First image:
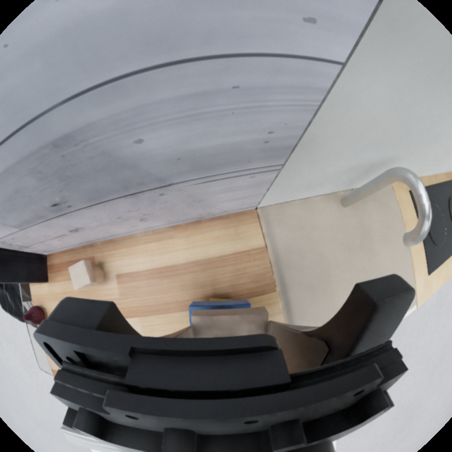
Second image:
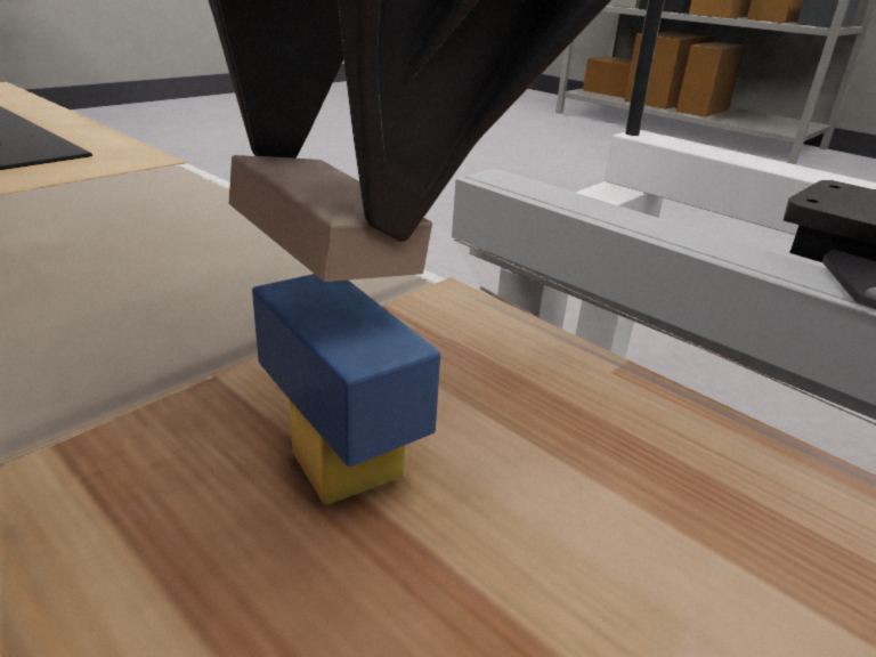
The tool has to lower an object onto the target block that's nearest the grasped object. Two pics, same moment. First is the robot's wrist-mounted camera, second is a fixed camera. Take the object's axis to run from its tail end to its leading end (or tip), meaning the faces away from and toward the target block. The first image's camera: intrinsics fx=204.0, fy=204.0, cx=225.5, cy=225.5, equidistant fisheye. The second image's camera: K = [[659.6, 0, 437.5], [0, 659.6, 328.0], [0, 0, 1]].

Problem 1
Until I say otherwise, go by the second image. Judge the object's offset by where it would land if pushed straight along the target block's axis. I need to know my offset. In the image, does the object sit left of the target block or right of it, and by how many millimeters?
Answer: Left of it, 4.8 mm

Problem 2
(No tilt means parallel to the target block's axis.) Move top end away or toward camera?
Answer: toward

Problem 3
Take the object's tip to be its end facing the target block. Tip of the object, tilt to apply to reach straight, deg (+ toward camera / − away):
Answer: -3.9°

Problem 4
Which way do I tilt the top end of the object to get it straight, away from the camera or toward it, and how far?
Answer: Toward the camera, 3.9 degrees

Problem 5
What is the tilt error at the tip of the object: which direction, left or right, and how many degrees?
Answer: Left, 7.8°

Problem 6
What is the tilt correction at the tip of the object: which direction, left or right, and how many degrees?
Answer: Right, 7.8°

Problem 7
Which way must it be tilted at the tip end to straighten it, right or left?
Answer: right

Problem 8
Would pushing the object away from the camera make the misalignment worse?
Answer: Yes

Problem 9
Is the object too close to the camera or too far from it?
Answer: Too far
